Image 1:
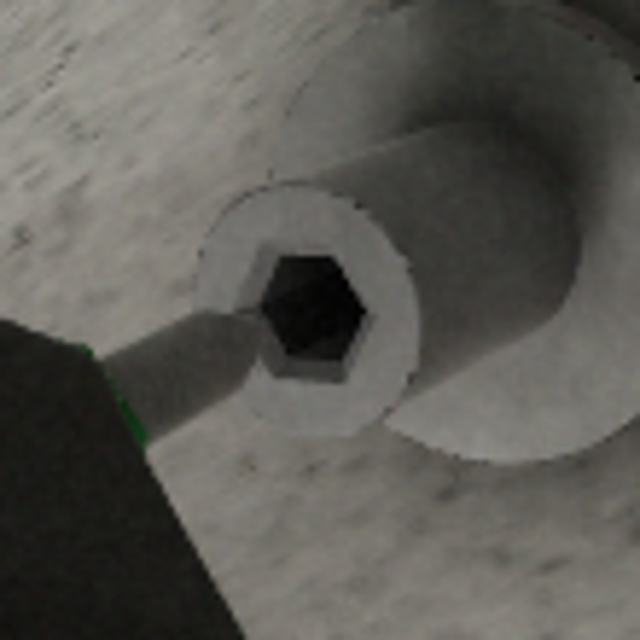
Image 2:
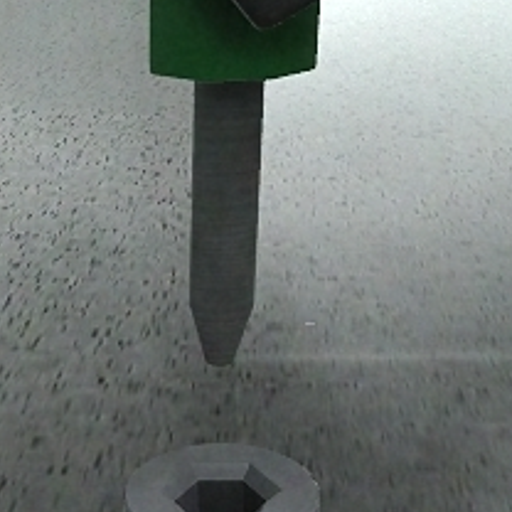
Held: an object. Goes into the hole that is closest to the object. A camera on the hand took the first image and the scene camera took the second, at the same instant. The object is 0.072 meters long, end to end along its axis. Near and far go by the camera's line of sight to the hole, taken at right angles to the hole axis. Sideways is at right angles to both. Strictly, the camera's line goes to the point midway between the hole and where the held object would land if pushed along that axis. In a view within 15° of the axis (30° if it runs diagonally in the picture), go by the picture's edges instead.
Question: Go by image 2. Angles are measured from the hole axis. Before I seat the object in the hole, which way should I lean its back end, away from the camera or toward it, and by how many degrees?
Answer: Toward the camera, by 4 degrees.
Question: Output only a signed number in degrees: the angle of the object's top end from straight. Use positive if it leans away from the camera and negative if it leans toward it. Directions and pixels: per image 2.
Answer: 4
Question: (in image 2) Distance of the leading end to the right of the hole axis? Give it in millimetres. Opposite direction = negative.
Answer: 0
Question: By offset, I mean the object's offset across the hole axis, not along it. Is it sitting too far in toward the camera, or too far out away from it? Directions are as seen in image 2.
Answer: Too far out away from it
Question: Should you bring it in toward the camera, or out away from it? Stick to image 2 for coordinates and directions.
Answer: In toward the camera
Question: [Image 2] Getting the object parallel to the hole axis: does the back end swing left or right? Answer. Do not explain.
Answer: Left
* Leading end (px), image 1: (249, 333)
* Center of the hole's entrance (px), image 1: (303, 311)
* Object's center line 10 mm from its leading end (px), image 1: (191, 365)
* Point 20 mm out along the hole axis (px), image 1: (177, 369)
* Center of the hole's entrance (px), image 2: (220, 490)
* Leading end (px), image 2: (219, 362)
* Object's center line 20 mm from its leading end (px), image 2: (225, 184)
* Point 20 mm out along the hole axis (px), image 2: (217, 330)
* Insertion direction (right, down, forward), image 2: [0.10, 0.87, 0.48]
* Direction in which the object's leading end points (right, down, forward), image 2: [0.05, 0.90, 0.42]
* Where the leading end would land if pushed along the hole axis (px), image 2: (221, 473)
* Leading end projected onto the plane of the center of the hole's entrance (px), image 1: (336, 293)
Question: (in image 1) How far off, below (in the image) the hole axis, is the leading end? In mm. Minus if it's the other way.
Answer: 0
